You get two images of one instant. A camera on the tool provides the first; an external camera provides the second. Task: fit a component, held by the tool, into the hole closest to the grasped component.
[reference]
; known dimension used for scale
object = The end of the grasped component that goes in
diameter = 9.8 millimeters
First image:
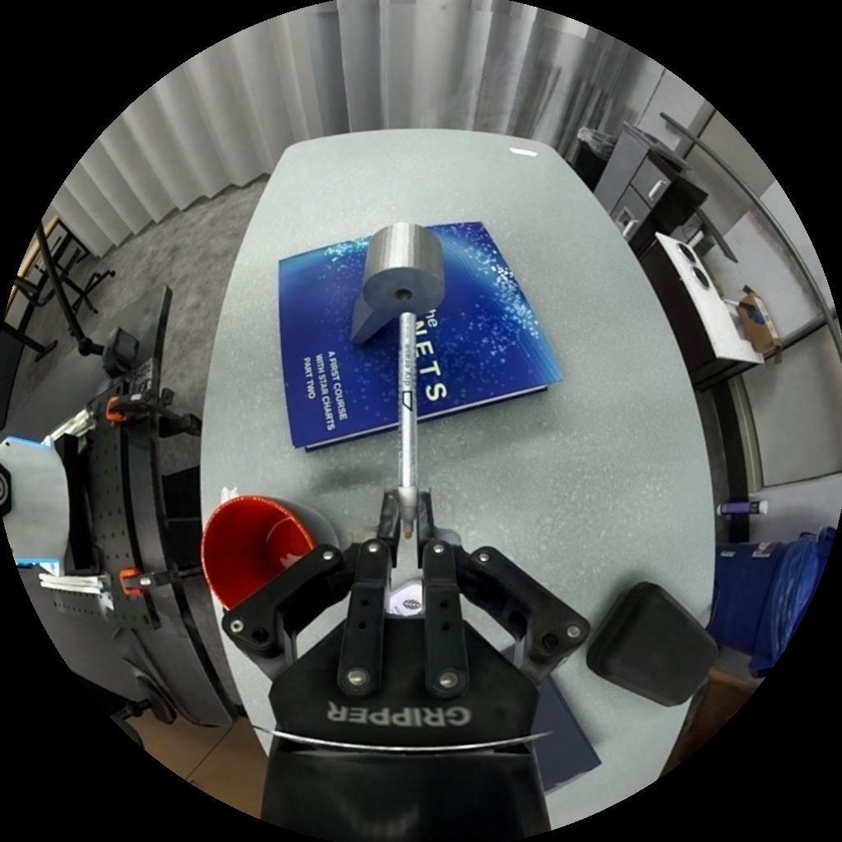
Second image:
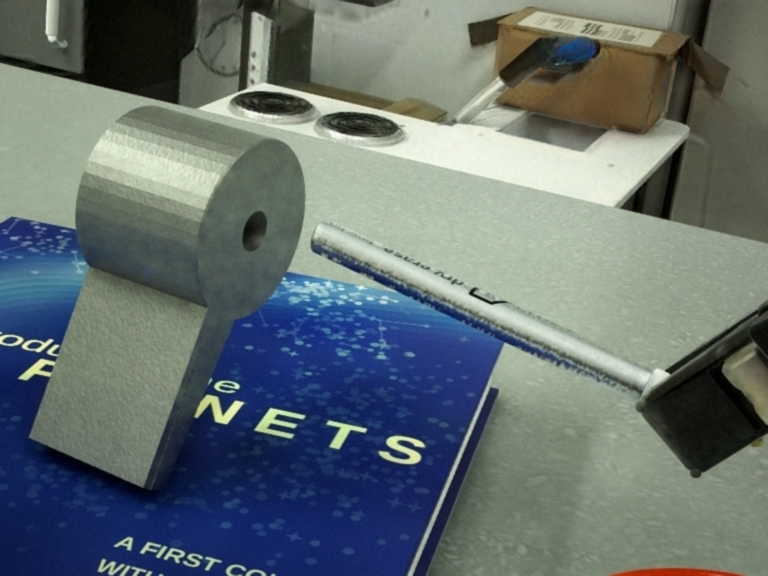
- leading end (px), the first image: (407, 315)
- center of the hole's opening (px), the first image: (403, 294)
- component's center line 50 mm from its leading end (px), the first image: (407, 398)
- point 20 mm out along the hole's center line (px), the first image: (402, 320)
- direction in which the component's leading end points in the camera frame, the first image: [-0.01, -0.99, 0.11]
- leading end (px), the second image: (319, 235)
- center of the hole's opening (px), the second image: (254, 231)
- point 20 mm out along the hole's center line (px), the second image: (315, 250)
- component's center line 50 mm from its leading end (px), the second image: (478, 309)
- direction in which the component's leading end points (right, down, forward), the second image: [-0.85, -0.40, 0.35]
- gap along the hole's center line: 18.8 mm
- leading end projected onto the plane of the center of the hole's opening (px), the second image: (262, 217)
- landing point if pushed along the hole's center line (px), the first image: (408, 291)
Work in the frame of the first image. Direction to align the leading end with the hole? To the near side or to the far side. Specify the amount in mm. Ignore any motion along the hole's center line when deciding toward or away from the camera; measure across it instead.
far side, 3.4 mm
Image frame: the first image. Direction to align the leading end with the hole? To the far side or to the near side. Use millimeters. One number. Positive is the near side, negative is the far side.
-3.4
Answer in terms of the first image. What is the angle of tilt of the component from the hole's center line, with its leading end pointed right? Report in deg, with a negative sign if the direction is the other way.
-1
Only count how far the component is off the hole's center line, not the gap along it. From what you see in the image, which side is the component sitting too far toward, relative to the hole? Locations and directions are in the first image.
The right
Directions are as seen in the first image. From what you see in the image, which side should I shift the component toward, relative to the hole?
The left
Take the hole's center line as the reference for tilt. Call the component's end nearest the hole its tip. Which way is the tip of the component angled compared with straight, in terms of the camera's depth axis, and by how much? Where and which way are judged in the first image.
Toward the camera, 8°
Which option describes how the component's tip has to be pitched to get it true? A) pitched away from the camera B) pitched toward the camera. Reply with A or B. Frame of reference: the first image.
A
